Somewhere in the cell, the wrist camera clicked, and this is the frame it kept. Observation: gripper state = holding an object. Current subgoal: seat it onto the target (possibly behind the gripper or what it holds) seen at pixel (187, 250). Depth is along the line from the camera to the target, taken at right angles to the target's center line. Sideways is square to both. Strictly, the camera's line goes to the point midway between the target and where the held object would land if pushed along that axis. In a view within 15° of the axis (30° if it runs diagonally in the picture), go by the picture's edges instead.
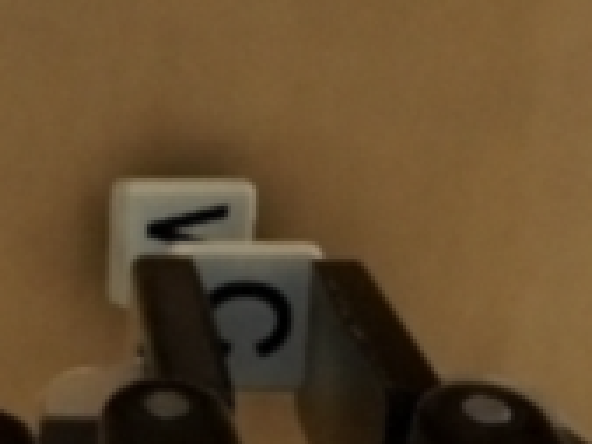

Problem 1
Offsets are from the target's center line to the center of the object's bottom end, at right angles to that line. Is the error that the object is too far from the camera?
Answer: Yes
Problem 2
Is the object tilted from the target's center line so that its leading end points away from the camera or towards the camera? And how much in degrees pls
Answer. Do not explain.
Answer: away, 3°
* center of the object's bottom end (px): (238, 310)
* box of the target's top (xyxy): [117, 186, 258, 312]
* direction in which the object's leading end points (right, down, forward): [0.00, -0.27, 0.96]
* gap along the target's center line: 20.6 mm
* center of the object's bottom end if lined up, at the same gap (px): (214, 308)
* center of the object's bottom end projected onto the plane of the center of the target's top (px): (208, 252)
